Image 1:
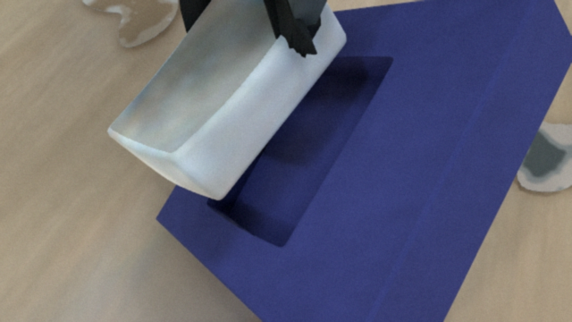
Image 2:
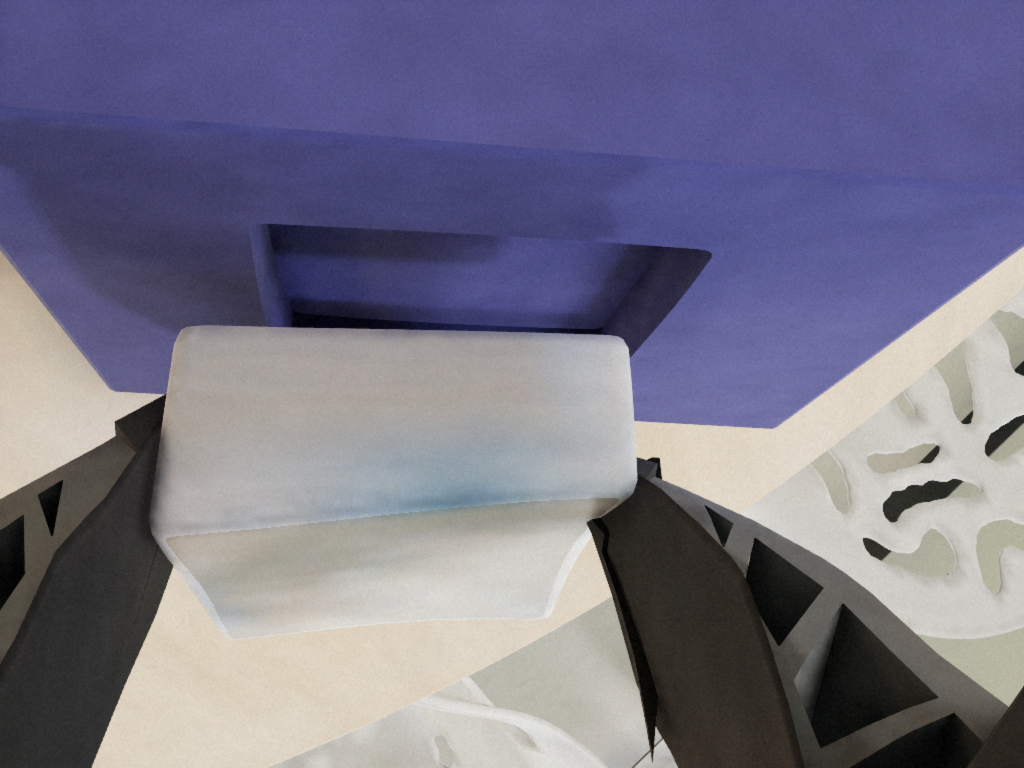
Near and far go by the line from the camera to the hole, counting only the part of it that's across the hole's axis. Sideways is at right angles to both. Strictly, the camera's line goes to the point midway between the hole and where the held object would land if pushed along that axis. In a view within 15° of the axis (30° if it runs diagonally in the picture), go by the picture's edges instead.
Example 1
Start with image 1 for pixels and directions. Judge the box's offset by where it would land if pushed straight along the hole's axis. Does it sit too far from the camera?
Yes.

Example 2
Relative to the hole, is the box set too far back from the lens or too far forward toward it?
Too far back from the lens, 7 mm.

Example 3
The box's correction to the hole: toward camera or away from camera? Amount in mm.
Toward camera, 7 mm.

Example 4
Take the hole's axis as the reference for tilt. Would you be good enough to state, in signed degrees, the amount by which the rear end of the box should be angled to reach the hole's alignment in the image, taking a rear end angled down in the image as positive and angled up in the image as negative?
+9°

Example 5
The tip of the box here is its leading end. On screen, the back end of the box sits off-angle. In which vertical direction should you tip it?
Down

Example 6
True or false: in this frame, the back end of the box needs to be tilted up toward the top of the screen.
False
